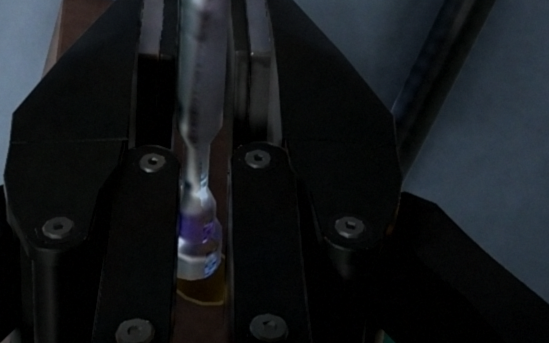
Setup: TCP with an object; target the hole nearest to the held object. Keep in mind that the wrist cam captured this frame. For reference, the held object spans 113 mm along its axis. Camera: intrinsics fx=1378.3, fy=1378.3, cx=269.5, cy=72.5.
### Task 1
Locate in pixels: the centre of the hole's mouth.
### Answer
[202, 274]

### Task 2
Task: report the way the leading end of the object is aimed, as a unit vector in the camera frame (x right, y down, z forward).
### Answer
[-0.07, 0.72, 0.69]

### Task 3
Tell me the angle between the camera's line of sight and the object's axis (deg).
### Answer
38

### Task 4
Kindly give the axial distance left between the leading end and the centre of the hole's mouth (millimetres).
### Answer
4

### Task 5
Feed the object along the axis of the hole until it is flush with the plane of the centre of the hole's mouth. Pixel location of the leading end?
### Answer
[185, 270]

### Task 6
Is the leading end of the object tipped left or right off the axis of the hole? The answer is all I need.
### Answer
right

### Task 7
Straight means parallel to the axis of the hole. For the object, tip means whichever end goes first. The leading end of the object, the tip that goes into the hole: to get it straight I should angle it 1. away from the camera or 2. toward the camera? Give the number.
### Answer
2

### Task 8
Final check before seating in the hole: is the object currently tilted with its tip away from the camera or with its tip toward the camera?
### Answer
It is tilted with its tip 9° away from the camera.
